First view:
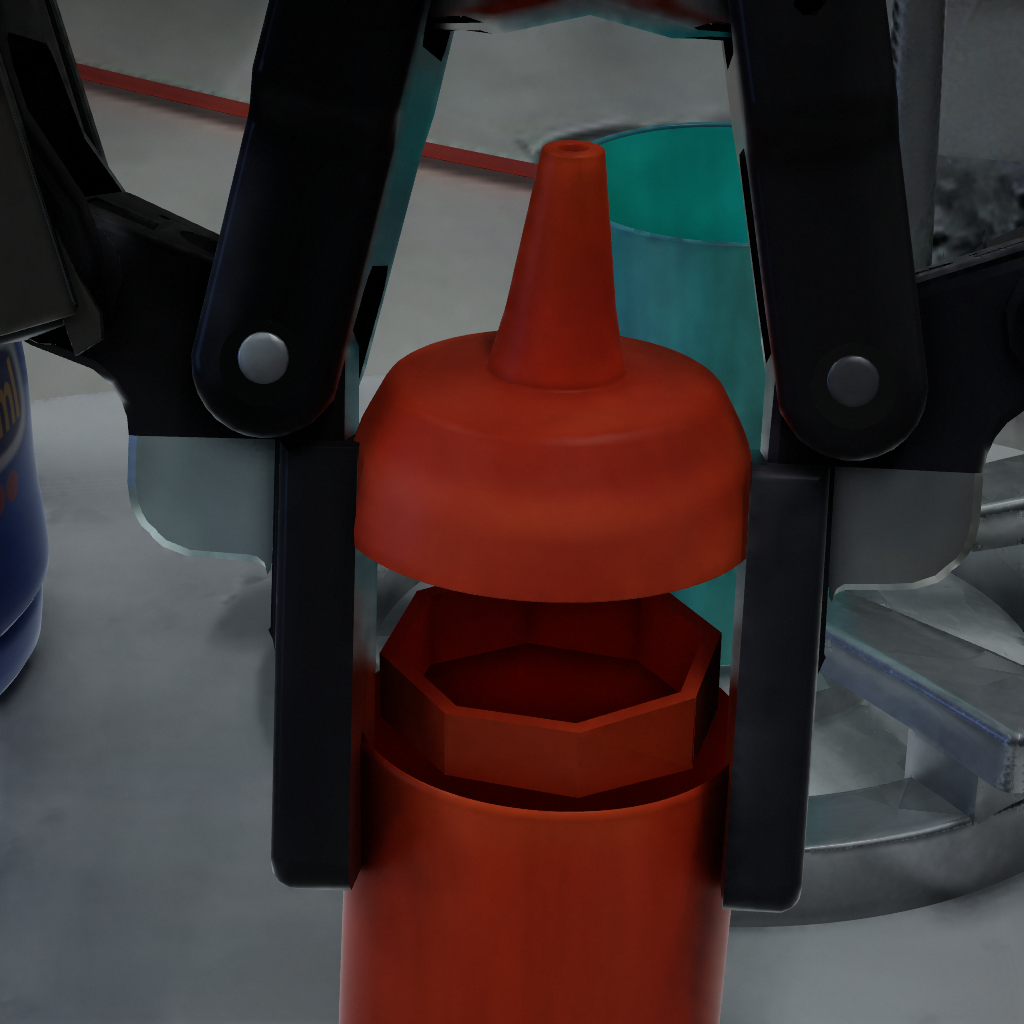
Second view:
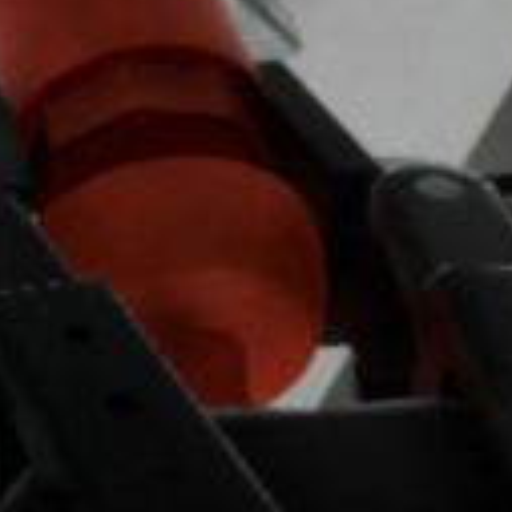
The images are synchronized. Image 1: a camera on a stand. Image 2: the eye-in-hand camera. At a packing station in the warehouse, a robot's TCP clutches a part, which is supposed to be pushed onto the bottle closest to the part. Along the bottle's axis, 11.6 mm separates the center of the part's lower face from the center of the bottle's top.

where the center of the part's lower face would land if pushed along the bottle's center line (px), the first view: [546, 643]
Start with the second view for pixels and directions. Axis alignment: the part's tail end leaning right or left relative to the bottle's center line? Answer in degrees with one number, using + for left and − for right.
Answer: -1
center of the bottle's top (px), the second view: [149, 189]
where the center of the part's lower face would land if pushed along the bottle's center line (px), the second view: [144, 189]
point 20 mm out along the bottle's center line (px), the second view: [182, 327]
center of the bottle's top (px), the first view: [553, 642]
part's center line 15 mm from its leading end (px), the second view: [191, 373]
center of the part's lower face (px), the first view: [549, 523]
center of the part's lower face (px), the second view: [162, 266]
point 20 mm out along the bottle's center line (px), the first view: [557, 432]
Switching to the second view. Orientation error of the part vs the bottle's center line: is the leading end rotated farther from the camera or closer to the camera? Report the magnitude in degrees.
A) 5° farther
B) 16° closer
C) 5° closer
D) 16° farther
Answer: A
